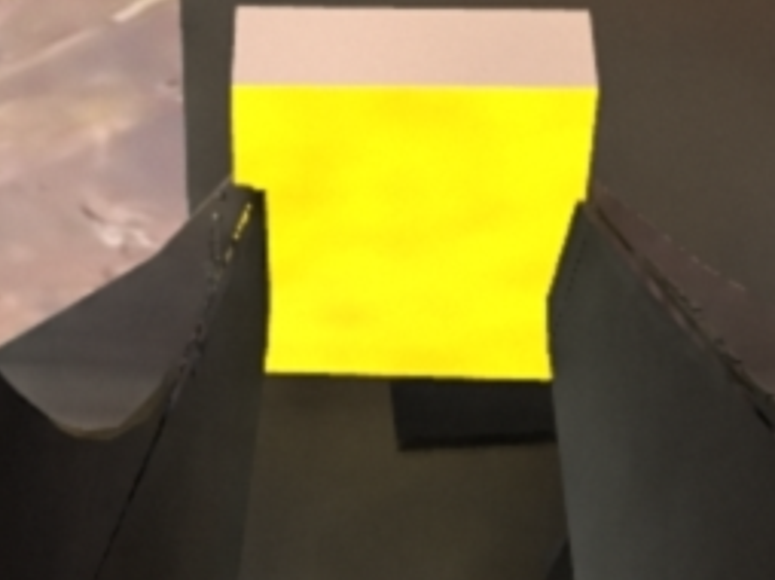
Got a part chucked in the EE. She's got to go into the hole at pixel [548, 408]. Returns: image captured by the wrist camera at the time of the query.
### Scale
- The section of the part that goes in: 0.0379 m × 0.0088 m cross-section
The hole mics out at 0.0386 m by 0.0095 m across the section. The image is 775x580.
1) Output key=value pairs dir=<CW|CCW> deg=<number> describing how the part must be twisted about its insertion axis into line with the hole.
dir=CCW deg=5

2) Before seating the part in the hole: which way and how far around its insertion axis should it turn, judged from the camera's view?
counterclockwise 5°

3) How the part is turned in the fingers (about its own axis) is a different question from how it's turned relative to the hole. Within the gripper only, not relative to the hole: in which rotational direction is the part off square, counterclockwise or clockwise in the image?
Counterclockwise

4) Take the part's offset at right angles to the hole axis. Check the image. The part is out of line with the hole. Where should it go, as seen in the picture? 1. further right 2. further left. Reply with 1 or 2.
1
